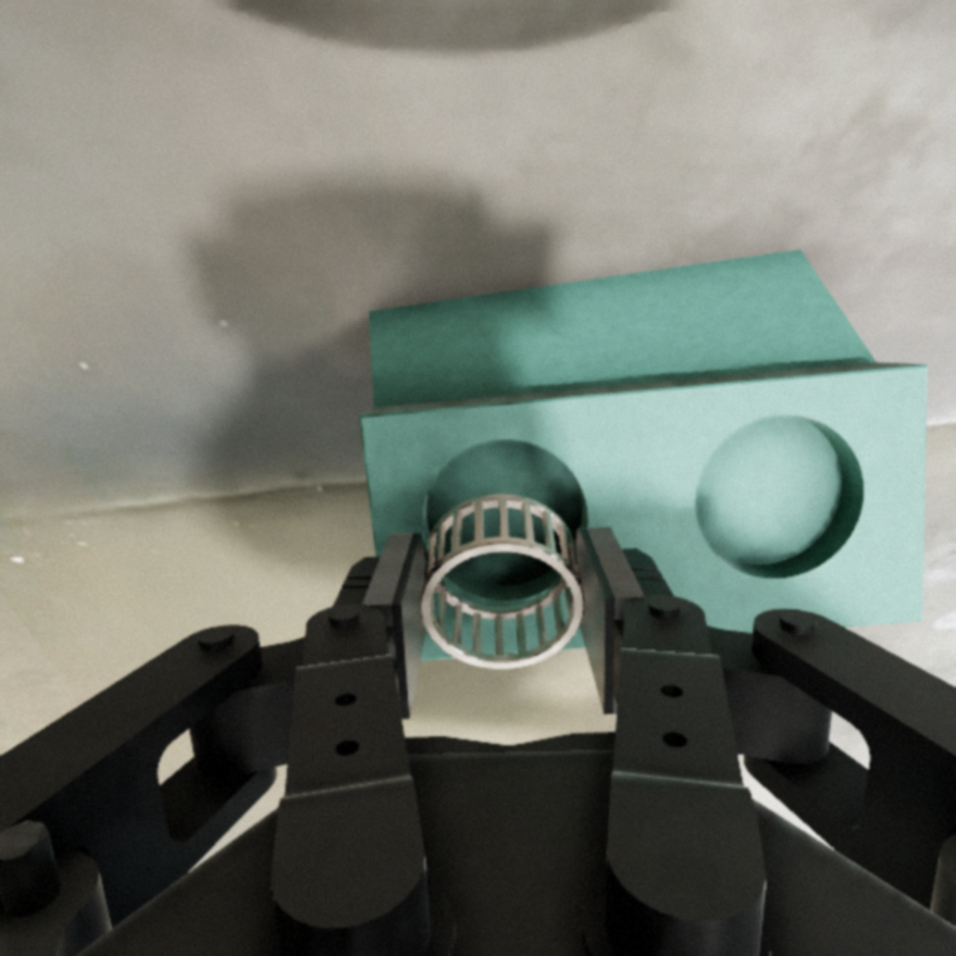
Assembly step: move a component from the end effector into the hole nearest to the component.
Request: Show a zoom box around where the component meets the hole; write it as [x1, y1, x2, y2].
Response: [220, 320, 610, 710]
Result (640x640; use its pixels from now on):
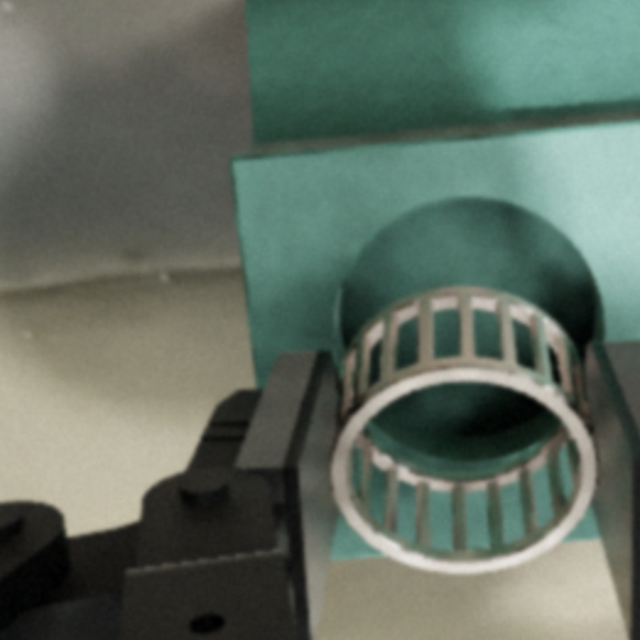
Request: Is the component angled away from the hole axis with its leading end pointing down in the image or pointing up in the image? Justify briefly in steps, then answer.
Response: Leading end at (460, 389)
10 mm back along its center line: (462, 435)
If it were straight, that would be at (461, 411)
The difference has a component of 25.6 px down in the image
At about 7.47 px/mm, that's 25.6 / 7.47 = 3.4 mm
Its back end leans asin(3.4 / 10) = 20° that way, so its leading end points up in the image
Answer: up
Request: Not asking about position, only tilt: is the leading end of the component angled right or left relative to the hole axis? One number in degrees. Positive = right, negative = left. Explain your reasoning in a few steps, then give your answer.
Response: Leading end at (460, 389)
10 mm back along its center line: (462, 435)
If it were straight, that would be at (461, 411)
The difference has a component of 0.9 px right
At about 7.79 px/mm, that's 0.9 / 7.79 = 0.1 mm
Its back end leans asin(0.1 / 10) = 1° that way, so its leading end points left
Answer: -1
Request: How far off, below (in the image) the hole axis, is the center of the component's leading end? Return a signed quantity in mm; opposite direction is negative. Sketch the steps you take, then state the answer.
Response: Leading end at (460, 389), hole at (468, 331)
Gap along the axis ≈ 7.3 mm
Pushed straight in, it lands at (459, 374)
Its miss has a component of 42.7 px down in the image
Scale that way ≈ 6.85 px/mm
Offset = 42.7 / 6.85 = 6.2 mm
Answer: 6.2
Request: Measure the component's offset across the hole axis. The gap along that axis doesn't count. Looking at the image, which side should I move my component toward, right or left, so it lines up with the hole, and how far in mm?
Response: Right, 1.2 mm
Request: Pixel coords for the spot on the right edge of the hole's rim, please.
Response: (605, 332)
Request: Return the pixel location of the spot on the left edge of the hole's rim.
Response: (333, 331)
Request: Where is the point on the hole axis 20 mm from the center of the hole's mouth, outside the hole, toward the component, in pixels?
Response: (472, 370)
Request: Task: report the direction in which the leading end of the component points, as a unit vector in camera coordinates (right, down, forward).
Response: [0.00, -0.51, 0.86]
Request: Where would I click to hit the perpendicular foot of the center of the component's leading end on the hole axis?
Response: (470, 344)
